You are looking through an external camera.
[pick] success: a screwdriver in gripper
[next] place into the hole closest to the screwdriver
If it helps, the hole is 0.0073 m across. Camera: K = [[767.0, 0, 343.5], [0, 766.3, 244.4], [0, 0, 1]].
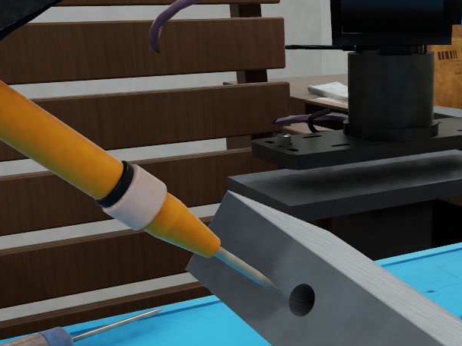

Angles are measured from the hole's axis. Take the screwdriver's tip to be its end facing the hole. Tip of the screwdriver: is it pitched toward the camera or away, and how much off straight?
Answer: Toward, 12°
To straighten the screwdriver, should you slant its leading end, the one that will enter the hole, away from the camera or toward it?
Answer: away
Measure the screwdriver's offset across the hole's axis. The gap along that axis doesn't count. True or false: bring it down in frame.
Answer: True
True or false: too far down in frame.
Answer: False
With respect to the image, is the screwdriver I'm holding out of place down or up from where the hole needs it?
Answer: up
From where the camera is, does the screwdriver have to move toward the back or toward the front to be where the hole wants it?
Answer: front
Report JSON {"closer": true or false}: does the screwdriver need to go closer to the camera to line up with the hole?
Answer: {"closer": true}
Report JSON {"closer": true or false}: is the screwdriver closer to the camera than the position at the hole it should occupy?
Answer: {"closer": false}
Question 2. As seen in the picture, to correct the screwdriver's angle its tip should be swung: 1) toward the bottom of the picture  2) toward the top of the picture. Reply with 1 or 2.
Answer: 2
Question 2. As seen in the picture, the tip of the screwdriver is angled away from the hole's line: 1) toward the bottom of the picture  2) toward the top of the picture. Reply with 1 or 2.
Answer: 1
